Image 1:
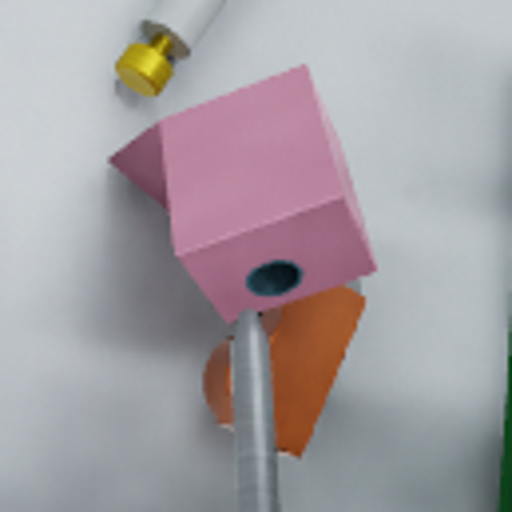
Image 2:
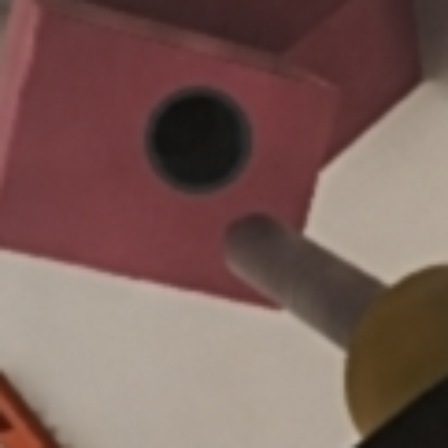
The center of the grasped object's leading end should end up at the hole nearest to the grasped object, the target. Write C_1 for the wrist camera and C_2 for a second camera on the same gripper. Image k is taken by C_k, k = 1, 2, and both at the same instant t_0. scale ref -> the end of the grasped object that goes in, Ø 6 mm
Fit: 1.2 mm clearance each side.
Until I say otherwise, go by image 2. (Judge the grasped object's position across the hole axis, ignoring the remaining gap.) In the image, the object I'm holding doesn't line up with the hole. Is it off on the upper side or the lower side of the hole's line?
lower
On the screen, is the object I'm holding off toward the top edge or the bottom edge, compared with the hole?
bottom
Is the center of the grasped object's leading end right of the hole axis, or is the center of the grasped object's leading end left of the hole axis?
right
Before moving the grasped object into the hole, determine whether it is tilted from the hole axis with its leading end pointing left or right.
left
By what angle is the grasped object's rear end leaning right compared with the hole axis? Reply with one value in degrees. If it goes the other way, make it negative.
+7
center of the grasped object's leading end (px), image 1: [247, 311]
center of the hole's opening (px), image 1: [274, 279]
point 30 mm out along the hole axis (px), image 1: [306, 437]
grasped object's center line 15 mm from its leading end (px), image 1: [252, 398]
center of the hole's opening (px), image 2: [198, 140]
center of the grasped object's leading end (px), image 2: [237, 235]
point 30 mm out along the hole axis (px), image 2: [254, 194]
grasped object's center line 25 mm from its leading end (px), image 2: [325, 292]
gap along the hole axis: 9.3 mm
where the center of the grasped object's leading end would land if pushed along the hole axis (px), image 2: [221, 216]
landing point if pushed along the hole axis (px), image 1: [240, 265]
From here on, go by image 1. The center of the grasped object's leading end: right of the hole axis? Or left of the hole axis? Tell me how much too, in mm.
5.2 mm left
